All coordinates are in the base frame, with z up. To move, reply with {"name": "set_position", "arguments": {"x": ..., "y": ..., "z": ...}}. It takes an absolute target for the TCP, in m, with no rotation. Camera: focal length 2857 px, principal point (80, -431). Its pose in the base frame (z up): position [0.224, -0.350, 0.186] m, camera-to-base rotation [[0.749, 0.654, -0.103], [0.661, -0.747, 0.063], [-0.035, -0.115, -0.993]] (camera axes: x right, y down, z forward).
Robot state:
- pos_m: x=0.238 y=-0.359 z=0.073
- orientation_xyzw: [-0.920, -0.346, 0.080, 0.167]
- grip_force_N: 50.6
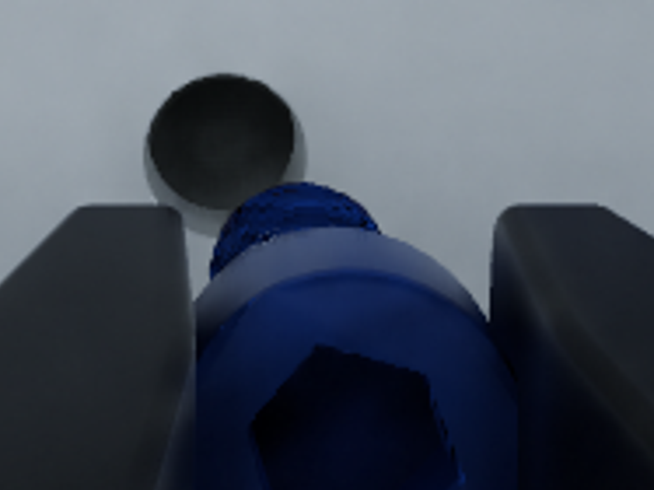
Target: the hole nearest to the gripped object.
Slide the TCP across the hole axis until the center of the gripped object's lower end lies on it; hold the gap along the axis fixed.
{"name": "set_position", "arguments": {"x": 0.234, "y": -0.359, "z": 0.073}}
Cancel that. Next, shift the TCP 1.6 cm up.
{"name": "set_position", "arguments": {"x": 0.238, "y": -0.359, "z": 0.089}}
